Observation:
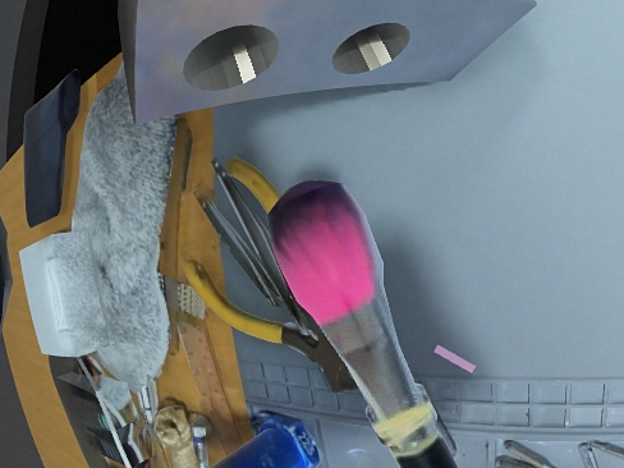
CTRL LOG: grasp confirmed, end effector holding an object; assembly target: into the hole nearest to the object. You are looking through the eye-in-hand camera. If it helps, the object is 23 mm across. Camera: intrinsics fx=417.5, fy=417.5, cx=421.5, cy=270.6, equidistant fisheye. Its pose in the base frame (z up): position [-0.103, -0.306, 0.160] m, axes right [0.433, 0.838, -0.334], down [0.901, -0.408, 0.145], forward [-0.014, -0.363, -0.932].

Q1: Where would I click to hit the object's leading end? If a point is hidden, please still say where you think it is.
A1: [299, 186]
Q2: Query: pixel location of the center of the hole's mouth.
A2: [232, 60]
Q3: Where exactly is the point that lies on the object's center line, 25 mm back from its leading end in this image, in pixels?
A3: [340, 284]
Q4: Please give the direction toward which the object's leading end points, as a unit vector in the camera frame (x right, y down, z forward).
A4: [-0.39, -0.91, -0.10]
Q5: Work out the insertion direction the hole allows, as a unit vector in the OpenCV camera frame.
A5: [-0.40, -0.91, 0.00]
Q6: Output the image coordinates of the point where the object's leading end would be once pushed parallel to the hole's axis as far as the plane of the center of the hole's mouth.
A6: [257, 73]
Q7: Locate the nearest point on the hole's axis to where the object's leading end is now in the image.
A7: [274, 182]
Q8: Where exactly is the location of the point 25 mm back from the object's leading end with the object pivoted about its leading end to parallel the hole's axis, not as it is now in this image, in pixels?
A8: [340, 285]
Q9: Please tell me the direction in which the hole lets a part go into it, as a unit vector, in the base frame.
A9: [-1.00, 0.03, 0.00]
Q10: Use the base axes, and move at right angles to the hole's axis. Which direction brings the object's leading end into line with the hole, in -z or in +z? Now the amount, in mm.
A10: 10.9 mm +z
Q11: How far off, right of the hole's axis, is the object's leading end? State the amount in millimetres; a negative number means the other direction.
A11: 4.8
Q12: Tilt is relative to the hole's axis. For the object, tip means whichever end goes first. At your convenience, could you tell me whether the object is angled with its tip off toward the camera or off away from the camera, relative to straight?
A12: Toward
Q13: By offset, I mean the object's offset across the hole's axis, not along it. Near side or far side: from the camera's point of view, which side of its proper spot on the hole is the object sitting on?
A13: Far side
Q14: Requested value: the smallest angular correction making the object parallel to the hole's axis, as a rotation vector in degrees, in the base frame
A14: [0, -5, 3]
